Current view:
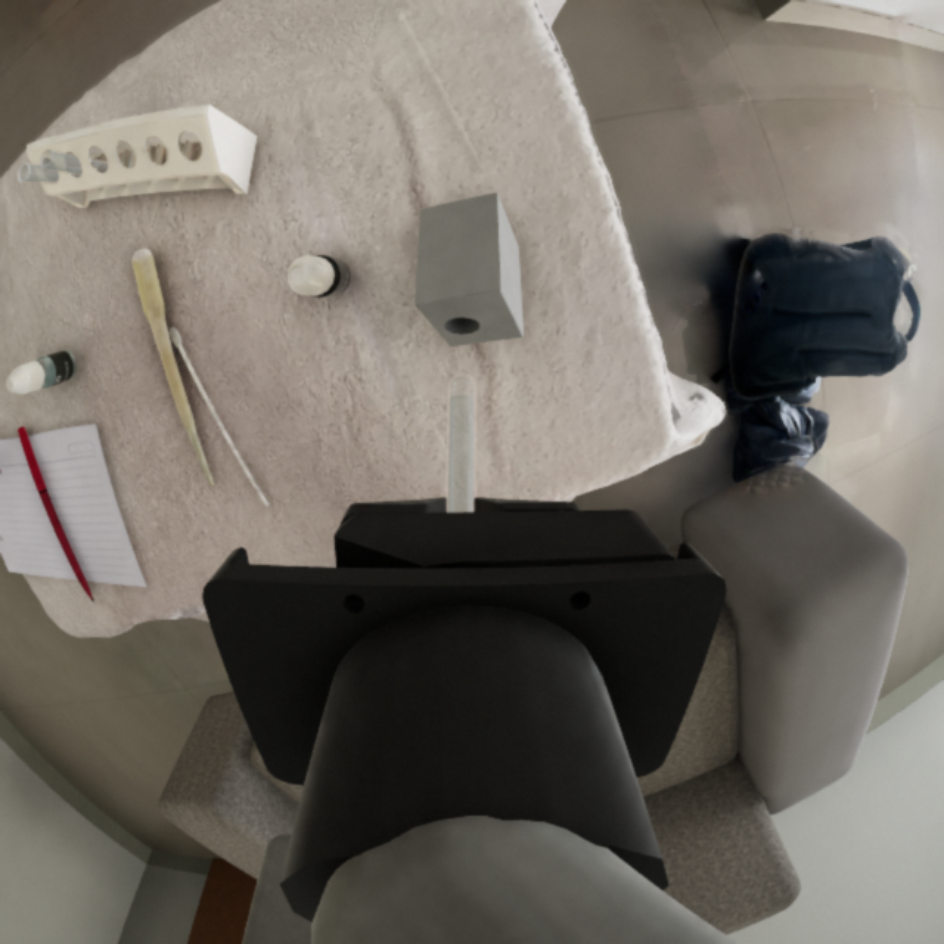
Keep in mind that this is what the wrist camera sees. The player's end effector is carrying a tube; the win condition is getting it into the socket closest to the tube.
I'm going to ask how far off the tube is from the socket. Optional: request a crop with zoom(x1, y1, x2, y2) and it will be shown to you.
zoom(350, 300, 580, 530)
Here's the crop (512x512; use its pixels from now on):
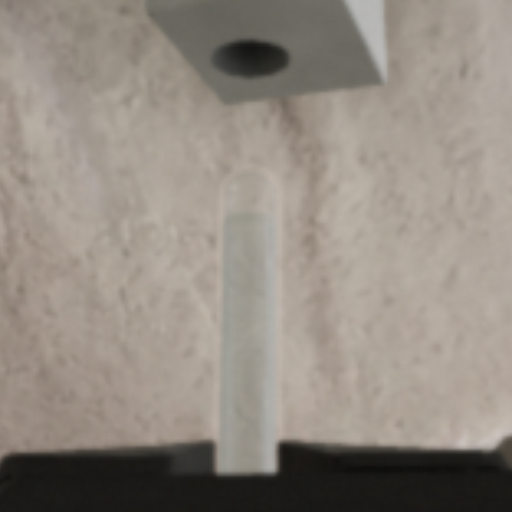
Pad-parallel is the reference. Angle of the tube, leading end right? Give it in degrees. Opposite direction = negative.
+1
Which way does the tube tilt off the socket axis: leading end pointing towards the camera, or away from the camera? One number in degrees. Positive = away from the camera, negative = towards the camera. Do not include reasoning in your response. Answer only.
+3
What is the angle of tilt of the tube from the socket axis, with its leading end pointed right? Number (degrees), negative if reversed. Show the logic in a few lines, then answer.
Leading end at [250, 168]
50 mm back along its center line: [247, 429]
If it were straight, that would be at [250, 432]
The difference has a component of 2.4 px left
At about 5.69 px/mm, that's 2.4 / 5.69 = 0.4 mm
Its back end leans asin(0.4 / 50) = 0° that way
Final answer: 0
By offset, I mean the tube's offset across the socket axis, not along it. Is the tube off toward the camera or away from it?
toward
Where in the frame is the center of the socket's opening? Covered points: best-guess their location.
[250, 59]
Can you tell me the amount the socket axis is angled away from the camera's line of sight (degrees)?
62°
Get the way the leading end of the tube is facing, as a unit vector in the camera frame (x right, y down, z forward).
[0.01, -0.97, 0.24]
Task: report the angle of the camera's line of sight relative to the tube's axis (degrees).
65°
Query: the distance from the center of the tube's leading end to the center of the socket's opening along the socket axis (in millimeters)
24.5 mm
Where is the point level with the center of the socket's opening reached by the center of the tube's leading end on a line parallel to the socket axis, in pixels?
[251, 54]
